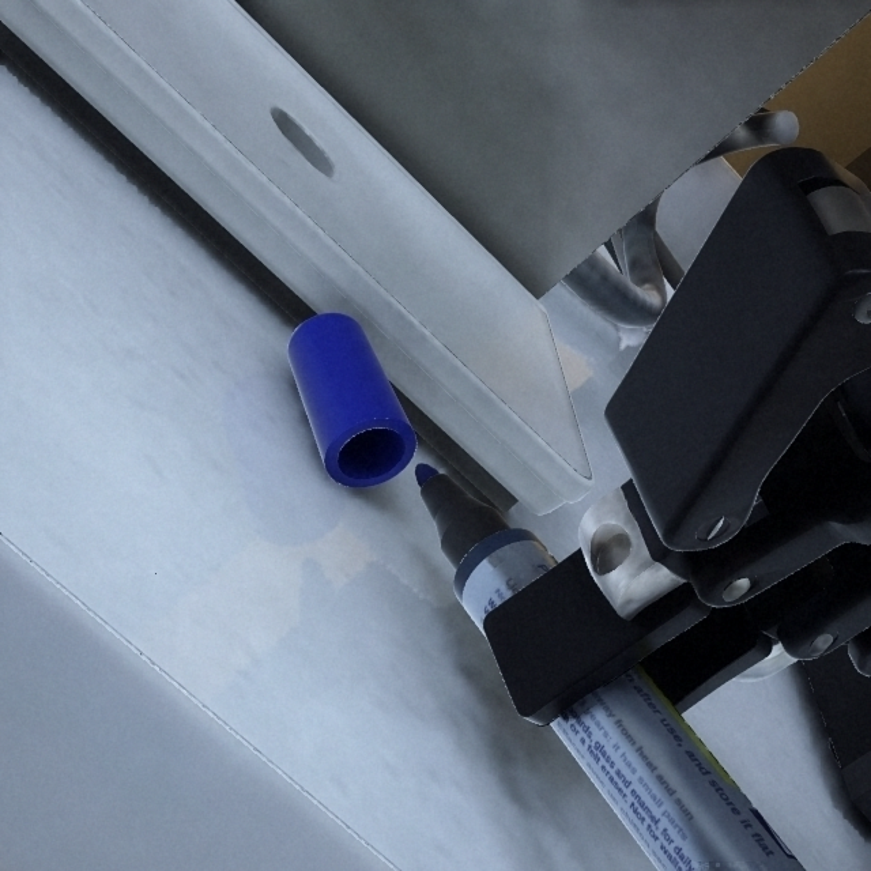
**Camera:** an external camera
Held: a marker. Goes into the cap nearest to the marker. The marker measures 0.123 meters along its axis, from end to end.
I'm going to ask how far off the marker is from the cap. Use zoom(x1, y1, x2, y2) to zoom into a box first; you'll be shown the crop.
zoom(300, 350, 520, 570)
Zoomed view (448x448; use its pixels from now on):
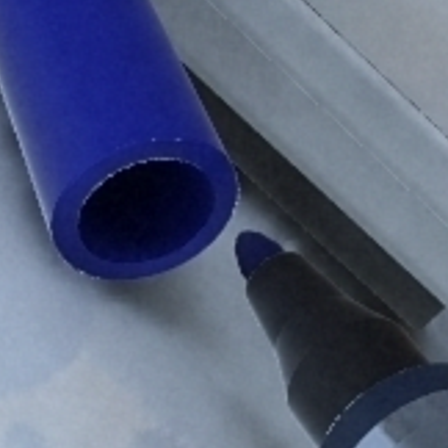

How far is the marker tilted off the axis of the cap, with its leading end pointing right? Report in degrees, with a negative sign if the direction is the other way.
-11

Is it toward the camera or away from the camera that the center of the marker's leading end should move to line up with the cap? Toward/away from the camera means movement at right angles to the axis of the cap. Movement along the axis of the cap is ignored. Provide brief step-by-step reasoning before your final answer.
Leading end at [241, 235], cap at [146, 212]
Gap along the axis ≈ 4.2 mm
Pushed straight in, it lands at [228, 204]
Its miss has a component of 25.7 px away from the camera
Scale that way ≈ 7.06 px/mm
Offset = 25.7 / 7.06 = 3.6 mm
=> Toward
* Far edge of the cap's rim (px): [165, 255]
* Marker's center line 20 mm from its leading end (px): [344, 367]
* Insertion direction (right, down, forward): [-0.31, -0.67, 0.67]
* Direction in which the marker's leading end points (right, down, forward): [-0.48, -0.60, 0.65]
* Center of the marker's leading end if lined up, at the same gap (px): [159, 242]
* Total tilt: 11°
